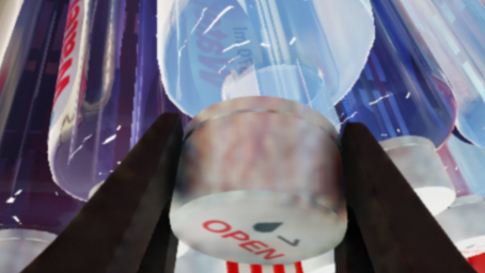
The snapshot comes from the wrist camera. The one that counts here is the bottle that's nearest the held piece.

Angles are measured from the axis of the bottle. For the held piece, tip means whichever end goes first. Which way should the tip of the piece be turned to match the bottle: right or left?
Left
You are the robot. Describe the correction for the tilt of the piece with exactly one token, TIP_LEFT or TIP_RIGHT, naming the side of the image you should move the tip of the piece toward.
TIP_LEFT
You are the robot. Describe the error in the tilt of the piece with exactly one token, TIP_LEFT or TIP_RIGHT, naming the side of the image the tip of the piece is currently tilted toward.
TIP_RIGHT
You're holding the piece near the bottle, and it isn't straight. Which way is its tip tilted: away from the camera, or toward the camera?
away
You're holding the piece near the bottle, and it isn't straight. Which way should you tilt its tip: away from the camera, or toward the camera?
toward
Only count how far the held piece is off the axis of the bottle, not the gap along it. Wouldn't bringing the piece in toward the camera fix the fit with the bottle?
No
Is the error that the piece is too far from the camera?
No
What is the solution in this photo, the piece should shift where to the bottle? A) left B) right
B
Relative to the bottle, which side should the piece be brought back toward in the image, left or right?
Right
